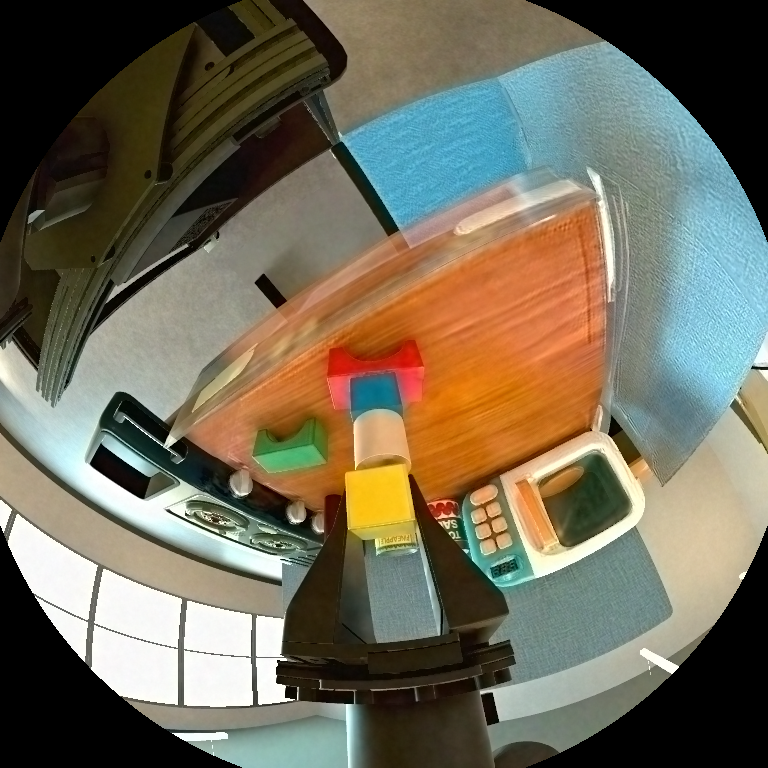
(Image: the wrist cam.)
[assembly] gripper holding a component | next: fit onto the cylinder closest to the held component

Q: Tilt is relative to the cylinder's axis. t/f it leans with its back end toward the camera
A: false
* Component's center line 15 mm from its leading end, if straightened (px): x=382, y=504
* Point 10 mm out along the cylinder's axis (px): x=385, y=487
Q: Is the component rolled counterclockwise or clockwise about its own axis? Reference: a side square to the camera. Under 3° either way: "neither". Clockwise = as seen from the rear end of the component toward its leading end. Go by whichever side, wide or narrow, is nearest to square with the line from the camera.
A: Counterclockwise
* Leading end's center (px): x=379, y=478
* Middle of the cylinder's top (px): x=383, y=470
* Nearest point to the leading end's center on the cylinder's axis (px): x=384, y=475
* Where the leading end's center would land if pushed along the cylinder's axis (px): x=379, y=473
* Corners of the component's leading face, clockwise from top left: x=344, y=470, x=405, y=460, x=409, y=483, x=358, y=491
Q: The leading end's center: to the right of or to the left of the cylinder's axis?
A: Left
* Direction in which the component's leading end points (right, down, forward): [-0.12, -0.74, 0.66]
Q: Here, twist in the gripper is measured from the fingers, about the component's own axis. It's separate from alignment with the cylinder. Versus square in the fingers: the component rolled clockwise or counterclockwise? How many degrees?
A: 1° counterclockwise
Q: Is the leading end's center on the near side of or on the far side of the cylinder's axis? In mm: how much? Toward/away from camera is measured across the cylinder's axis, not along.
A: 3 mm to the far side
